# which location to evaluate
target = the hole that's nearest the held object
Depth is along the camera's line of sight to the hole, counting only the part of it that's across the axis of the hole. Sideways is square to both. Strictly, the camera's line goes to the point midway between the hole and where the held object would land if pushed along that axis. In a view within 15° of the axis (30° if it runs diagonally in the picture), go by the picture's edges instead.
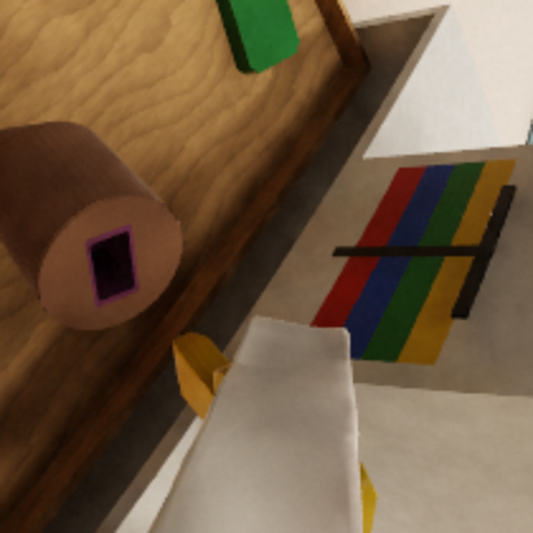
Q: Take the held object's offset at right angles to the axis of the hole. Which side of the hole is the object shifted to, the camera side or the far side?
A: The far side, 6.7 mm.
